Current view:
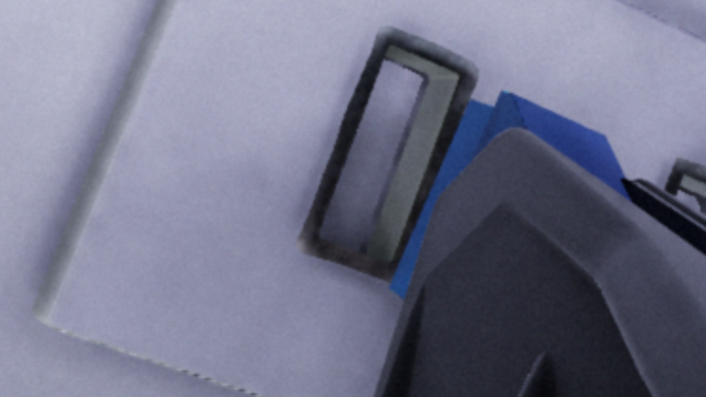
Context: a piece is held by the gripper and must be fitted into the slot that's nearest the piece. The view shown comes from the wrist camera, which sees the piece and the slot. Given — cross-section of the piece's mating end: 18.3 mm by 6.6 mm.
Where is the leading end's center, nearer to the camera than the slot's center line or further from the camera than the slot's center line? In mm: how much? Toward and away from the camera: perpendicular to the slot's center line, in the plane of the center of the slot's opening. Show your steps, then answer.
Leading end at (461, 206), slot at (391, 153)
Gap along the axis ≈ 15.6 mm
Pushed straight in, it lands at (398, 198)
Its miss has a component of 11.4 px further from the camera
Scale that way ≈ 9.6 px/mm
Offset = 11.4 / 9.6 = 1.2 mm
Final answer: 1.2 mm further
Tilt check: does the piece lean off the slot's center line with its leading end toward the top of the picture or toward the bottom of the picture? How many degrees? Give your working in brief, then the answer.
Leading end at (461, 206)
10 mm back along its center line: (500, 226)
If it were straight, that would be at (507, 212)
The difference has a component of 14.8 px toward the bottom of the picture
At about 11.96 px/mm, that's 14.8 / 11.96 = 1.2 mm
Its rear end leans asin(1.2 / 10) = 7° that way, so its leading end points toward the top of the picture
Final answer: 7° up
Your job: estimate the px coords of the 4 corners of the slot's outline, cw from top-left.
(389, 41), (463, 73), (394, 266), (316, 237)
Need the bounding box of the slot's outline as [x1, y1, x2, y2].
[316, 41, 463, 266]
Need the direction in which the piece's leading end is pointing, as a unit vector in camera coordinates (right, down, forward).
[-0.38, -0.09, 0.92]
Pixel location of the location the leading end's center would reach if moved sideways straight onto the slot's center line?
(453, 157)
